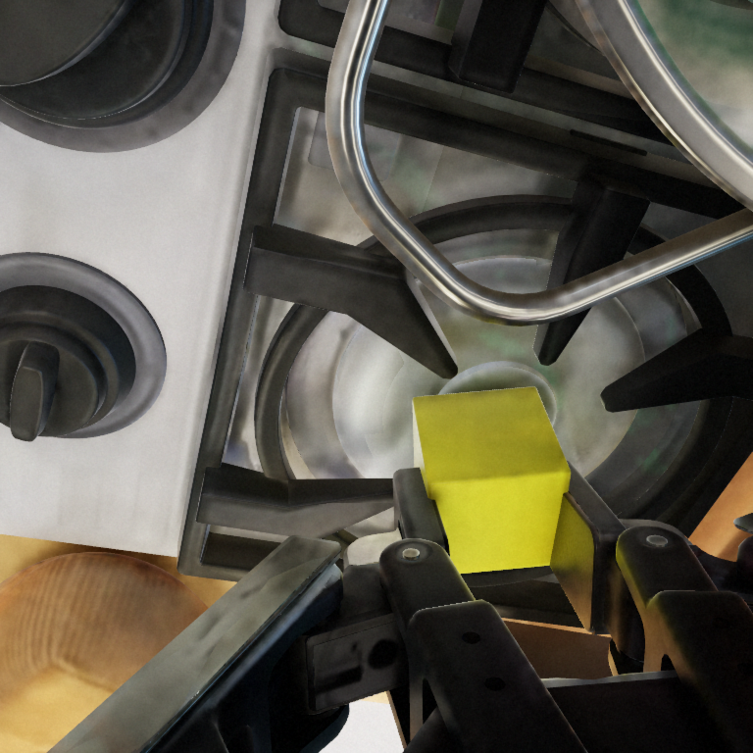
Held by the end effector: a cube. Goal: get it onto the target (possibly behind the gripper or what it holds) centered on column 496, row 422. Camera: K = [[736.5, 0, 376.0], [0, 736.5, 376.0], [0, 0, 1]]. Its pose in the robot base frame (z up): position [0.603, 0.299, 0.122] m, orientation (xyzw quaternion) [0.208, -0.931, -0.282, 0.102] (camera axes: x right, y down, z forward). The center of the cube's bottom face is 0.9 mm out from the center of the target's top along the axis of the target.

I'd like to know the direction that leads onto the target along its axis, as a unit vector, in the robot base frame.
[0.00, 0.00, -1.00]
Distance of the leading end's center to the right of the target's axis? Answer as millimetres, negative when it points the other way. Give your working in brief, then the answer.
Leading end at [472, 437], target at [496, 422]
Gap along the axis ≈ 0.9 mm
Pushed straight on, it lands at [471, 435]
Its miss has a component of 27.0 px to the left
Scale that way ≈ 4.12 px/mm
Offset = 27.0 / 4.12 = 6.6 mm
Final answer: -6.6
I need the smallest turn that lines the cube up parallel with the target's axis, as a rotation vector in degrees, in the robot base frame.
[1, 1, 0]
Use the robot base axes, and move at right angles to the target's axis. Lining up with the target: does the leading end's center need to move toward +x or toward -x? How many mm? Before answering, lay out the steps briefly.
Move to the right ≈ 6.6 mm, along [-0.71, -0.70, 0.00]
Move away from the viewer ≈ -1.7 mm, along [-0.70, 0.71, 0.00]
x: 6.6 × -0.71 + -1.7 × -0.7 = -3.5 mm
Final answer: -x, 3.5 mm
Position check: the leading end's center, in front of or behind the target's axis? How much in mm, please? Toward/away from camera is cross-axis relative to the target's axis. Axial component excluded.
behind, 1.7 mm
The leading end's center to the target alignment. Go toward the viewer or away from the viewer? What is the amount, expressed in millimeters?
toward, 1.7 mm
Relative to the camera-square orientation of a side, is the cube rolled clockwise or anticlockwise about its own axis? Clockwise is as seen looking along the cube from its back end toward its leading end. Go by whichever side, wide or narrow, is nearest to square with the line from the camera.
clockwise
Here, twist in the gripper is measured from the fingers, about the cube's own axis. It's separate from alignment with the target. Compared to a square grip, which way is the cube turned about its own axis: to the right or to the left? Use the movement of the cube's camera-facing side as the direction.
left
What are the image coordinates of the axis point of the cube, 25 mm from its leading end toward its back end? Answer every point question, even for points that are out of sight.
[493, 513]
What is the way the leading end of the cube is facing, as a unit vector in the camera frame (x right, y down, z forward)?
[-0.07, -0.59, 0.80]
